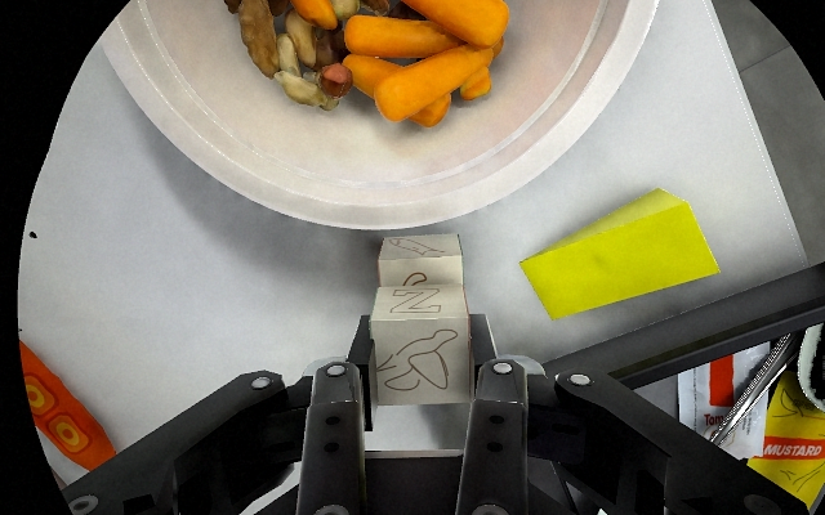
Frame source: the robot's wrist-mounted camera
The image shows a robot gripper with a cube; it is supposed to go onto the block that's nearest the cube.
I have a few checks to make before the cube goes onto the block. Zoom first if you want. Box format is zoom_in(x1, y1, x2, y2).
zoom_in(330, 210, 520, 400)
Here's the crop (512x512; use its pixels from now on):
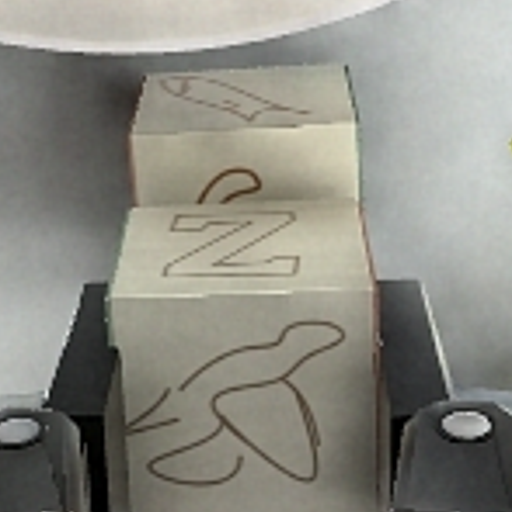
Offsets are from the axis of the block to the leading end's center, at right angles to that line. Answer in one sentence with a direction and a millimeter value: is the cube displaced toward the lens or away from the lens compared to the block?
It is displaced 9.2 mm away from the lens.
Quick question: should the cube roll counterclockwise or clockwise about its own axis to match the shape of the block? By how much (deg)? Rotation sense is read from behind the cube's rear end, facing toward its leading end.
1° counterclockwise
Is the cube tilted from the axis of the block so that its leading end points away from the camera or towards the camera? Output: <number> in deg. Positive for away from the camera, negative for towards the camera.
0
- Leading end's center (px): [249, 305]
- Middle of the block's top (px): [250, 233]
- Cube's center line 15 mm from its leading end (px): [248, 355]
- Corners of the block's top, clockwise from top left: [124, 134], [361, 120], [370, 329], [144, 340]
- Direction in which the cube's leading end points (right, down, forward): [0.02, -0.30, 0.95]
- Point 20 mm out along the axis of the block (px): [249, 295]
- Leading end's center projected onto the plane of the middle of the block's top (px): [249, 296]
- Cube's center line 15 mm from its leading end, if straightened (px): [248, 356]
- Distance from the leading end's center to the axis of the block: 9.2 mm
